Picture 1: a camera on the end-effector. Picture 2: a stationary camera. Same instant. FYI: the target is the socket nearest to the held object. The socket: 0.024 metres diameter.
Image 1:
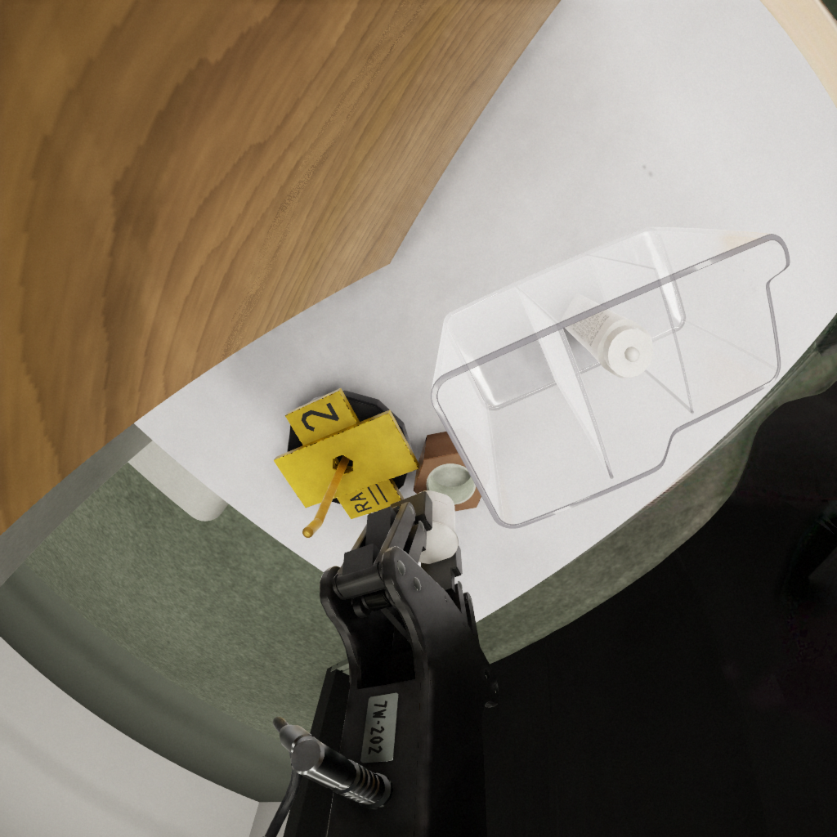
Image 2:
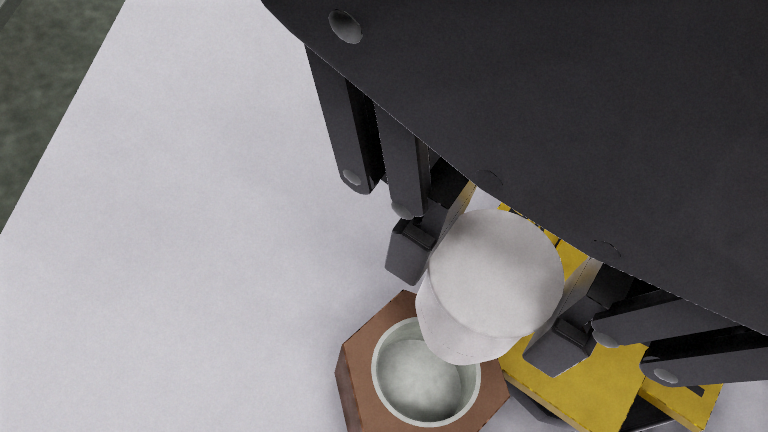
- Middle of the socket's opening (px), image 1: [451, 484]
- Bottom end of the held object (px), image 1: [431, 509]
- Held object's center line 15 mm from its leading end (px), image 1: [430, 528]
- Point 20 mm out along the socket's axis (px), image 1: [450, 507]
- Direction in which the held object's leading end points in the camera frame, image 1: [0.06, -0.43, 0.90]
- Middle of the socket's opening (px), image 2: [426, 369]
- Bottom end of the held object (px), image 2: [466, 314]
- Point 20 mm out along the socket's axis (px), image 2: [444, 345]
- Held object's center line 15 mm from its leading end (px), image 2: [483, 290]
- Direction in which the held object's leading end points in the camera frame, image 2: [-0.11, 0.45, 0.89]
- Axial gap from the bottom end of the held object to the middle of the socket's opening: 16.4 mm
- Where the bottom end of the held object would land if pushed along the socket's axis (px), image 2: [450, 336]
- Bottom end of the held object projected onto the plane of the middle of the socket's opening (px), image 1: [433, 490]
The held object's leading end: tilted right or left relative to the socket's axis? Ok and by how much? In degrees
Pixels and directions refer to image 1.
1 degree left
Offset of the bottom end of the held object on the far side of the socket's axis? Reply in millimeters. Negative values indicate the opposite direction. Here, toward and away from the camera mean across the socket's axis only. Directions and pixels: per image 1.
4.3
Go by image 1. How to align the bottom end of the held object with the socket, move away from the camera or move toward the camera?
Toward
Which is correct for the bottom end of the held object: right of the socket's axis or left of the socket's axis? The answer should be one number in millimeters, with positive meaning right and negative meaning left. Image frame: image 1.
-9.3
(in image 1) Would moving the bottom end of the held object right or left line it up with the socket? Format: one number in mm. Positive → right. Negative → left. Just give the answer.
9.3
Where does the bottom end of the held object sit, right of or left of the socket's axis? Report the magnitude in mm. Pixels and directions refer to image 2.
6.0 mm right
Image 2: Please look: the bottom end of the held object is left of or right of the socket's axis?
Right
